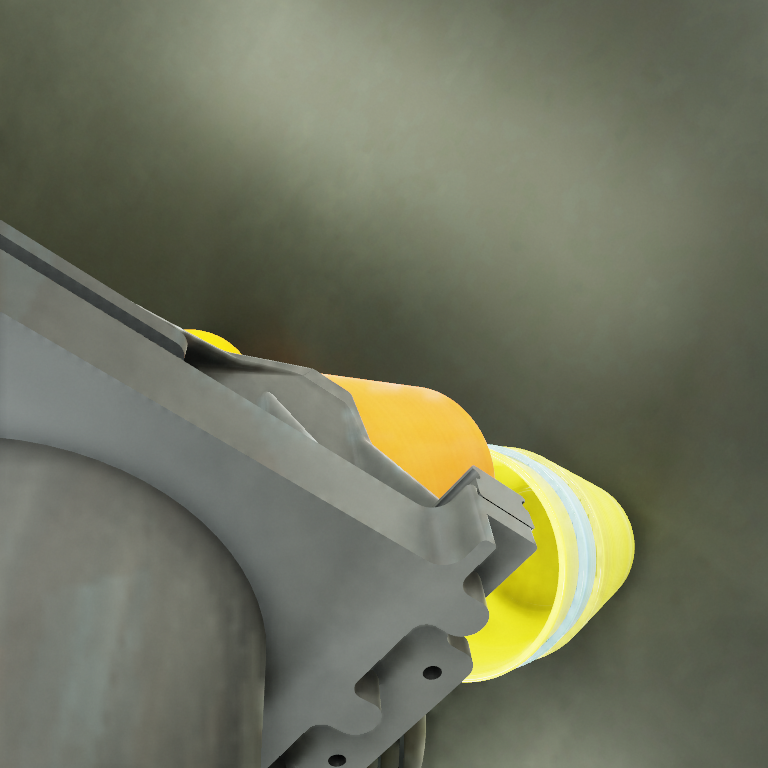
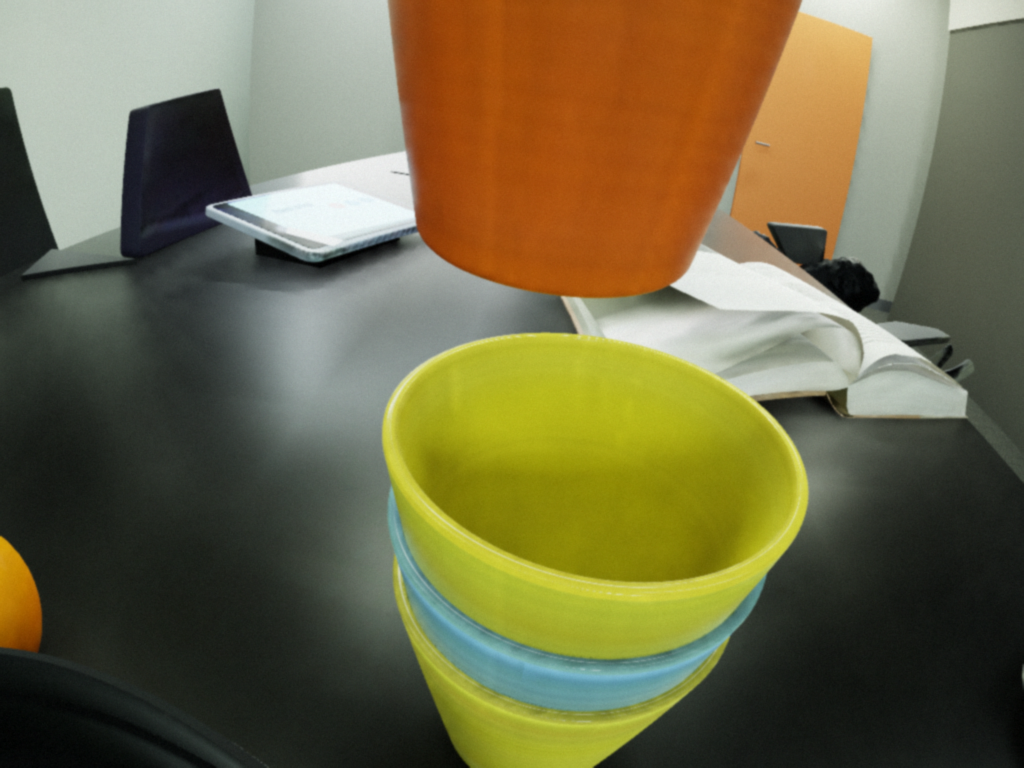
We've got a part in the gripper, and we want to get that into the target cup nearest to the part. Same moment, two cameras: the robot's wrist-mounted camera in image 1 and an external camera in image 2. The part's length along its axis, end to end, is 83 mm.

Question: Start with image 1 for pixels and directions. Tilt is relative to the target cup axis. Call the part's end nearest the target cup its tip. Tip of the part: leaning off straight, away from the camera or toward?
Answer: Toward
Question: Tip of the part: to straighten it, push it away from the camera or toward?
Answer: Away
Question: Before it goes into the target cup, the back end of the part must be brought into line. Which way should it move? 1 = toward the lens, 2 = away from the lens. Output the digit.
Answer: 1
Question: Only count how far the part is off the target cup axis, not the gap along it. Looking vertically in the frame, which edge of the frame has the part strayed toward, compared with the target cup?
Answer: The top edge
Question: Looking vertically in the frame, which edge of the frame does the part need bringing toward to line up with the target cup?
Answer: The bottom edge
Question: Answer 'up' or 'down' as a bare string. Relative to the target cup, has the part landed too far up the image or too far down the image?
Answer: up
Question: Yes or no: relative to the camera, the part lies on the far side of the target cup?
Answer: No
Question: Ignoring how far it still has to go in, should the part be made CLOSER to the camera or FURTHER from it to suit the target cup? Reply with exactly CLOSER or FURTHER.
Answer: FURTHER
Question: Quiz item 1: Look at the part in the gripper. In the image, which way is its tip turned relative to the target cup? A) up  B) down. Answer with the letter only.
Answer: A
